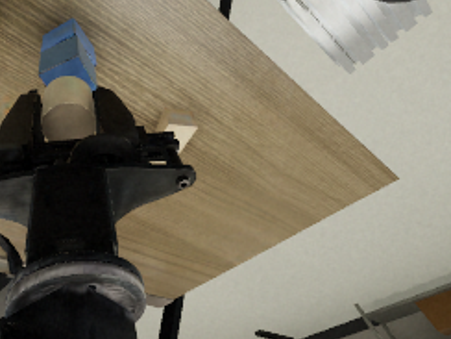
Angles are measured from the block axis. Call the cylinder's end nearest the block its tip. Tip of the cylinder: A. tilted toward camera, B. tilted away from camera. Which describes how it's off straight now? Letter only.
B
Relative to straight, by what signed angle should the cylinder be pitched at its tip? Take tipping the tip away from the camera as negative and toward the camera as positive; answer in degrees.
+5°
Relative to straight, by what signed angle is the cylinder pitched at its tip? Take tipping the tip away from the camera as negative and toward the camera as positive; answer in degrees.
-5°
